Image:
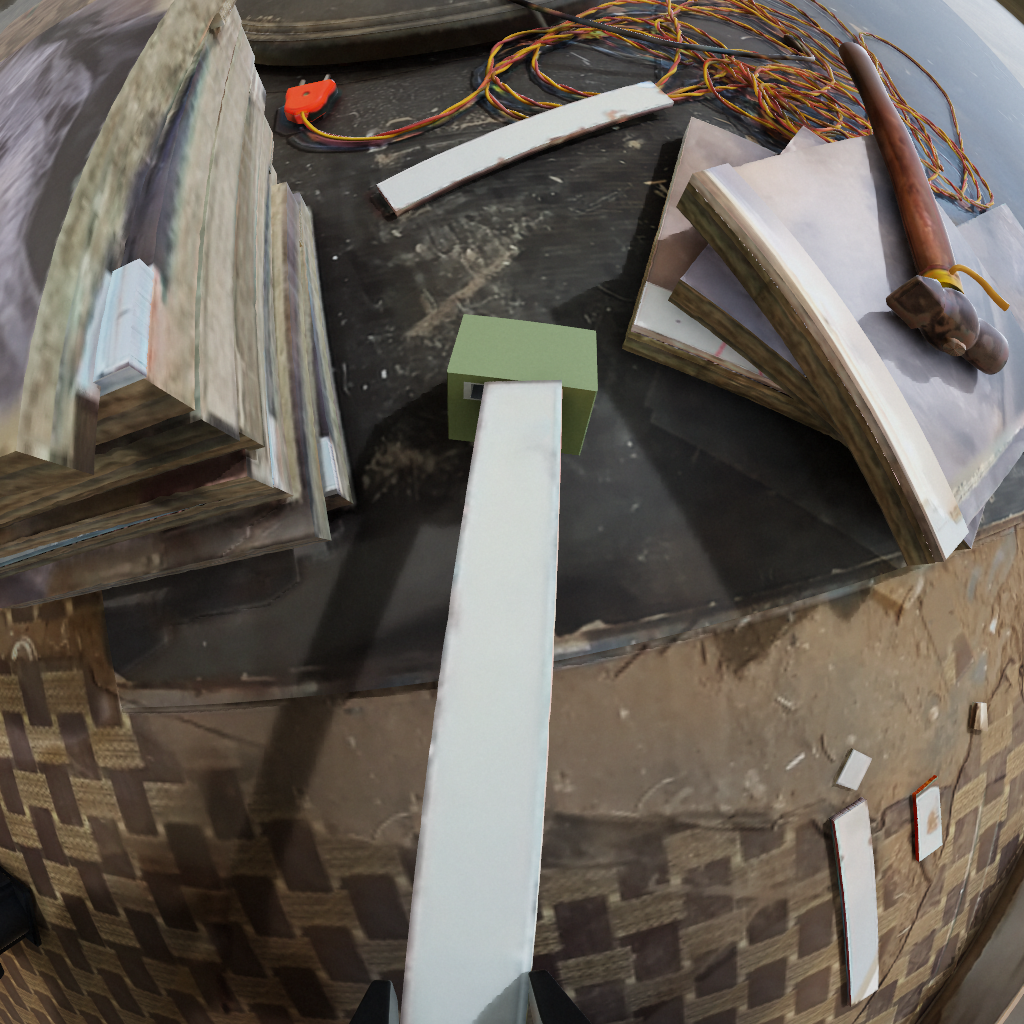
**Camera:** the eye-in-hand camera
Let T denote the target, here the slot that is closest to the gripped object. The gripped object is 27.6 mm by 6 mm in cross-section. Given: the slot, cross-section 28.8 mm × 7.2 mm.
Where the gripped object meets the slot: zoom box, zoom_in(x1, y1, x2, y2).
zoom_in(290, 320, 690, 720)
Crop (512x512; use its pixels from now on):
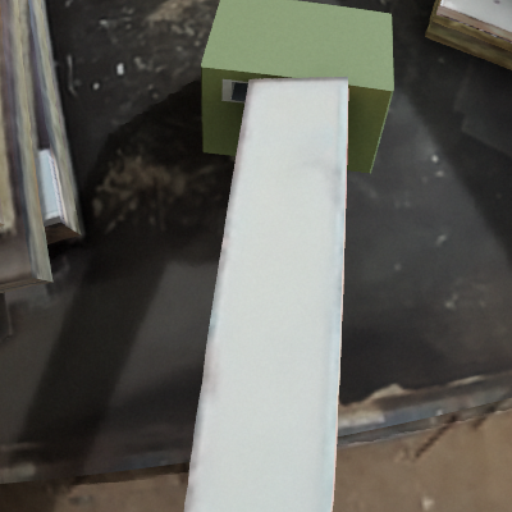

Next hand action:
Twist the gripped object 11 deg clockwise, as seen from its tail end. Shift the gripped object 4.6 mm left and 6.0 mm to the far side. Then push it straight in.

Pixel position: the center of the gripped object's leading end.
[299, 85]

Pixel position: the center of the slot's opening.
[281, 96]

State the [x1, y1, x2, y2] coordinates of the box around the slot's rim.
[231, 81, 332, 112]

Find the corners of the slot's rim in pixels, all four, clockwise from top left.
[231, 81], [332, 94], [329, 112], [231, 100]

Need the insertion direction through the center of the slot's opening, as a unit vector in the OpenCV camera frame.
[0.10, -0.82, 0.57]

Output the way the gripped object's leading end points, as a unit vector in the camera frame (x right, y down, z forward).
[0.08, -0.82, 0.56]

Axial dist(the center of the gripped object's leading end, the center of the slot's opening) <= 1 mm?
yes

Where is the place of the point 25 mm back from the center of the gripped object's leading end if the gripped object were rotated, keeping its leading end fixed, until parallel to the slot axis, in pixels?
[290, 149]

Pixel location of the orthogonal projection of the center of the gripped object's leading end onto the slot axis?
[280, 98]

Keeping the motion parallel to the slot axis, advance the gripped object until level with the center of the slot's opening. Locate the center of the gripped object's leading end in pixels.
[299, 83]
